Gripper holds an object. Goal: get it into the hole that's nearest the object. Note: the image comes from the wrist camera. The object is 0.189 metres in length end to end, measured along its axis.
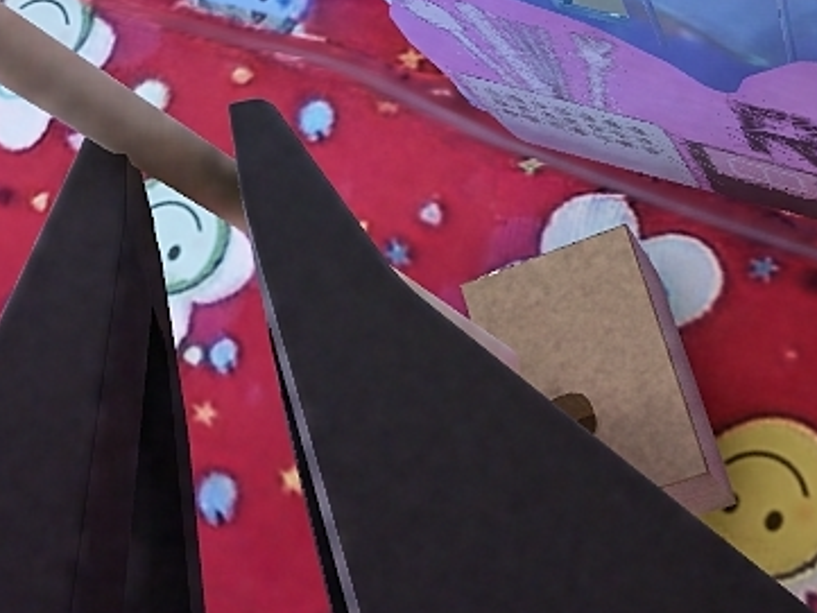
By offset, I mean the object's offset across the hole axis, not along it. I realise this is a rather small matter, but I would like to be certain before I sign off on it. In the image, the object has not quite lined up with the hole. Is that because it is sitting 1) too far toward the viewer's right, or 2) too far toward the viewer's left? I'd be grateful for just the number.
2
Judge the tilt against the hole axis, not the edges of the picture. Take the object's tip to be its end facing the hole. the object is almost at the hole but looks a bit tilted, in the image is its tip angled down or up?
its tip is angled up.
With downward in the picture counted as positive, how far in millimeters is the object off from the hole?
-3 mm
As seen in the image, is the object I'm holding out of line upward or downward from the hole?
upward
